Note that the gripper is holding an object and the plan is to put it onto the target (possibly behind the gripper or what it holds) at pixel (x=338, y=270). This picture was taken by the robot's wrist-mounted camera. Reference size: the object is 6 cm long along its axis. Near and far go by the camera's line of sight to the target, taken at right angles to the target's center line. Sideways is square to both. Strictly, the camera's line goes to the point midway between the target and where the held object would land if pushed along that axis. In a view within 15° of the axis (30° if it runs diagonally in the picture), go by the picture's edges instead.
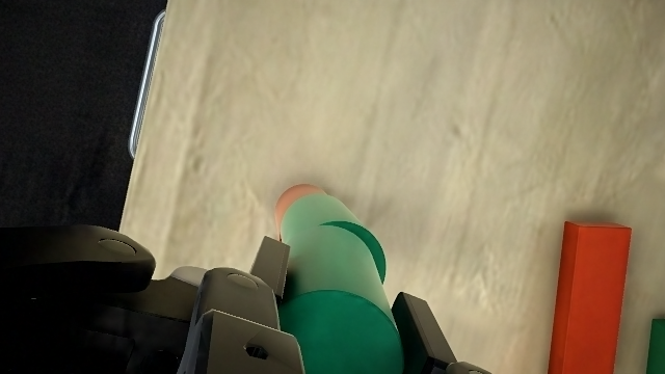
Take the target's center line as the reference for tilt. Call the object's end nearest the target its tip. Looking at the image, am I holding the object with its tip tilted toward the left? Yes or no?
No
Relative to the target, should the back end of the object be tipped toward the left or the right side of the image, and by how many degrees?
Toward the right side, 6.0 degrees
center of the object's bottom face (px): x=325, y=274
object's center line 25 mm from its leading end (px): x=326, y=303
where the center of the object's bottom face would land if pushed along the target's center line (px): x=324, y=272
